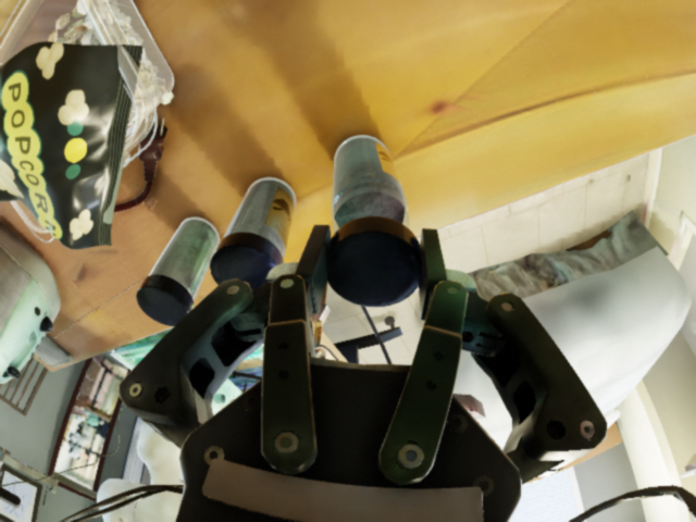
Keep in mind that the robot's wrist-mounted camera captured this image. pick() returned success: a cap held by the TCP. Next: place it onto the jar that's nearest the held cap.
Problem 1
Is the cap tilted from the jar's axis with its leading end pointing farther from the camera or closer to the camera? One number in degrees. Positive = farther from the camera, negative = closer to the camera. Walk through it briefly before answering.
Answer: Leading end at x=374, y=256
10 mm back along its center line: x=373, y=269
If it were straight, that would be at x=376, y=270
The difference has a component of 0.7 px closer to the camera
At about 1.63 px/mm, that's 0.7 / 1.63 = 0.4 mm
Its tail end leans asin(0.4 / 10) = 2° that way, so its leading end points farther from the camera
=> 2
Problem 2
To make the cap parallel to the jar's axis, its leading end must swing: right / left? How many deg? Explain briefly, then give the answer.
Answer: Leading end at x=374, y=256
10 mm back along its center line: x=373, y=269
If it were straight, that would be at x=376, y=270
The difference has a component of 2.6 px left
At about 2.22 px/mm, that's 2.6 / 2.22 = 1.2 mm
Its tail end leans asin(1.2 / 10) = 7° that way, so its leading end points right
=> 7° left
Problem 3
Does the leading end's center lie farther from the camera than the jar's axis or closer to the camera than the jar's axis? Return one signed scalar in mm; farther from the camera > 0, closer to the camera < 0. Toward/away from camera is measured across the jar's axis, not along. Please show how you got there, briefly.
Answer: Leading end at x=374, y=256, jar at x=370, y=217
Gap along the axis ≈ 26.2 mm
Pushed straight on, it lands at x=370, y=225
Its miss has a component of 8.1 px farther from the camera
Scale that way ≈ 1.55 px/mm
Offset = 8.1 / 1.55 = 5.2 mm
=> 5.2
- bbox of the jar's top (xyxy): [335, 186, 404, 244]
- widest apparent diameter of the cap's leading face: 93 px
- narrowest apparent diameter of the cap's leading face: 74 px
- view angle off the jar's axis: 33°
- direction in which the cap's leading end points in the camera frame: [0.10, -0.63, 0.77]
